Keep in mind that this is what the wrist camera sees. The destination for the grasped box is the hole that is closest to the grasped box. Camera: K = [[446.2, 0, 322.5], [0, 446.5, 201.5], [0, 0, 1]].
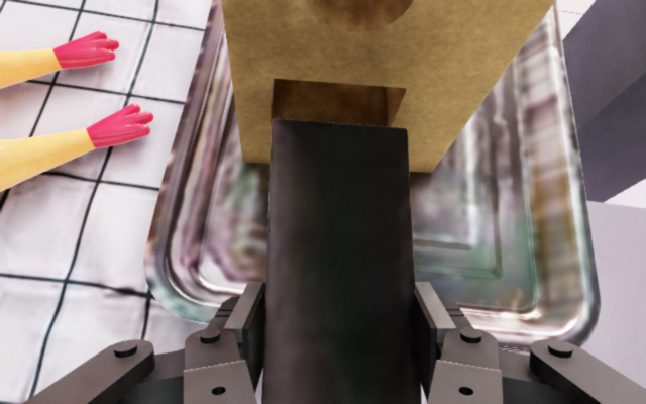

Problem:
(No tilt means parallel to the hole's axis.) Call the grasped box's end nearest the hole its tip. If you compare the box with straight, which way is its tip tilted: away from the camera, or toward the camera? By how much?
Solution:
Toward the camera, 4 degrees
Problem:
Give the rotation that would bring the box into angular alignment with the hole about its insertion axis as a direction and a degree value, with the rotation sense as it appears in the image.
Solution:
anticlockwise 2 deg
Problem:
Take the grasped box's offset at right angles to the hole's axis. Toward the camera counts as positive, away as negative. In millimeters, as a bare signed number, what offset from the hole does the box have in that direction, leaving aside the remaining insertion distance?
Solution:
-2
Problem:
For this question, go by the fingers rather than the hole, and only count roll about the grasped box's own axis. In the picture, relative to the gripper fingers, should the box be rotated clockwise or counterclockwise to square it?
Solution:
It should be rotated counterclockwise.
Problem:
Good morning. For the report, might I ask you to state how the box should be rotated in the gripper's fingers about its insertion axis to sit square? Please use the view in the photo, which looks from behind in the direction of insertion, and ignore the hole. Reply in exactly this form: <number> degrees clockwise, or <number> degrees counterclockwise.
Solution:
9 degrees counterclockwise
